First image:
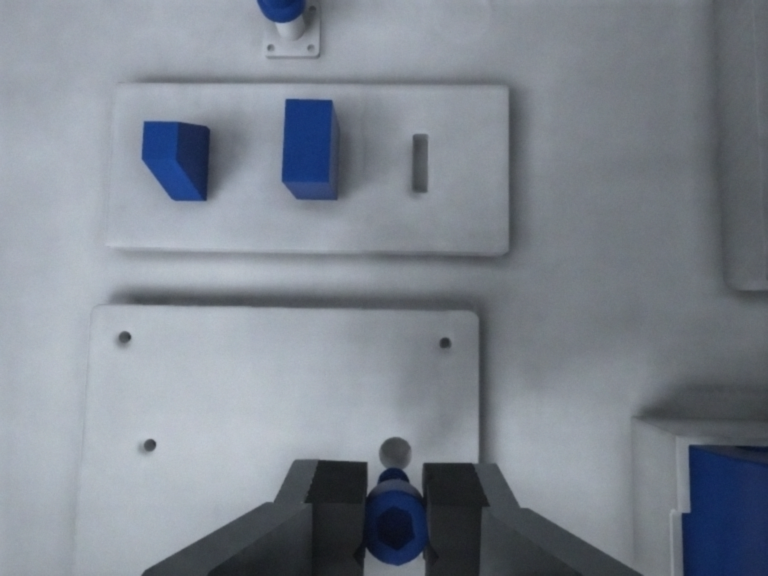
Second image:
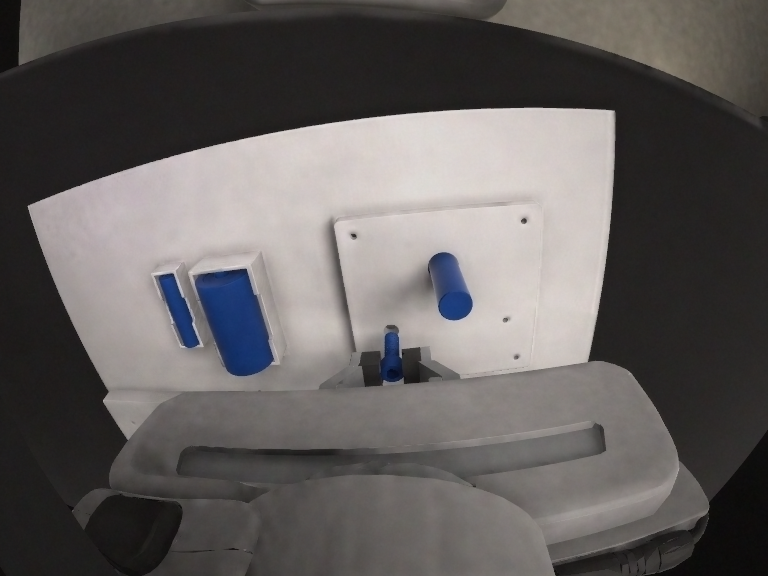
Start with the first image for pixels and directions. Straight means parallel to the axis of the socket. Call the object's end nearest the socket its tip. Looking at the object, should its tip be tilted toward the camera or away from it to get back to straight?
toward
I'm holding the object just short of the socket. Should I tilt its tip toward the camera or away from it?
Toward the camera.
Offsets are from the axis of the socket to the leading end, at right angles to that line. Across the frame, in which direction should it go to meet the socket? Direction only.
right
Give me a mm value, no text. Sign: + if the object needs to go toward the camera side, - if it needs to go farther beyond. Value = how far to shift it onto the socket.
3.5
